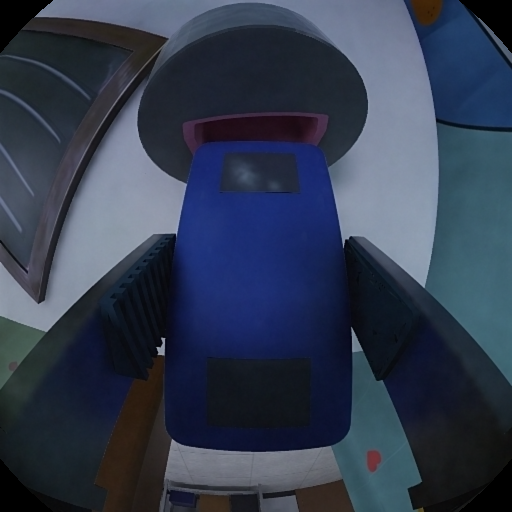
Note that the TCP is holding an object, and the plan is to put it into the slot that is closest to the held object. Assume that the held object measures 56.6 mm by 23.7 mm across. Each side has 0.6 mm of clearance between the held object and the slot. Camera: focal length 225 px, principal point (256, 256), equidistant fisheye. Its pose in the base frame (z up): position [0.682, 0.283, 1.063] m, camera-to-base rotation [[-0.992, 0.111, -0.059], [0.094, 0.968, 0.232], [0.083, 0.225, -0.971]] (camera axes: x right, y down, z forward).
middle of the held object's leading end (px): (259, 156)
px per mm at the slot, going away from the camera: 1.4
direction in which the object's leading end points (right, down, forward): [0.01, -0.93, 0.36]
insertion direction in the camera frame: [-0.12, -0.96, 0.24]
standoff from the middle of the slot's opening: 10 mm
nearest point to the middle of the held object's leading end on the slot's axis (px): (259, 150)
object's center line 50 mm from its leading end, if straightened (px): (276, 262)
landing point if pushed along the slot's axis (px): (256, 141)
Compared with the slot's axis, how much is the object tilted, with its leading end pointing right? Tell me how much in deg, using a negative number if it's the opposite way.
+7
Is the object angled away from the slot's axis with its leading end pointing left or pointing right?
right
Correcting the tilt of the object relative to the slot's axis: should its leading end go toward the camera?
yes
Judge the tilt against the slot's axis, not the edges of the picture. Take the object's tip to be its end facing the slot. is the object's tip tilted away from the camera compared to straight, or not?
yes
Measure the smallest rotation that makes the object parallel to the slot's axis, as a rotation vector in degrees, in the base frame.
[-7, -4, 7]
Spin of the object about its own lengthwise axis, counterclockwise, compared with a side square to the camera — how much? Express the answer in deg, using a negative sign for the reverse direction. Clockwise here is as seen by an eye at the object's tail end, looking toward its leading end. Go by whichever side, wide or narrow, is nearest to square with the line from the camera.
-1
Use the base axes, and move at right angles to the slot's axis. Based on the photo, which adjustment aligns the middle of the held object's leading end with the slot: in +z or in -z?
+z
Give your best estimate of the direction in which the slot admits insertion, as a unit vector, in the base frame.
[0.00, -0.89, -0.46]
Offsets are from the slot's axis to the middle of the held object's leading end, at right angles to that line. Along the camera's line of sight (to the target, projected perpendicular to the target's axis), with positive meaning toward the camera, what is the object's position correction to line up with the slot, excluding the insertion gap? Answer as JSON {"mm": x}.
{"mm": 4}
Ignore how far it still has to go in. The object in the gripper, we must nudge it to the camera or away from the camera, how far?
To the camera, 4 mm.
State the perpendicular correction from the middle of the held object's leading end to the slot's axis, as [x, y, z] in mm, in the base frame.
[0.0, -1.9, 3.7]
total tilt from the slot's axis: 10°
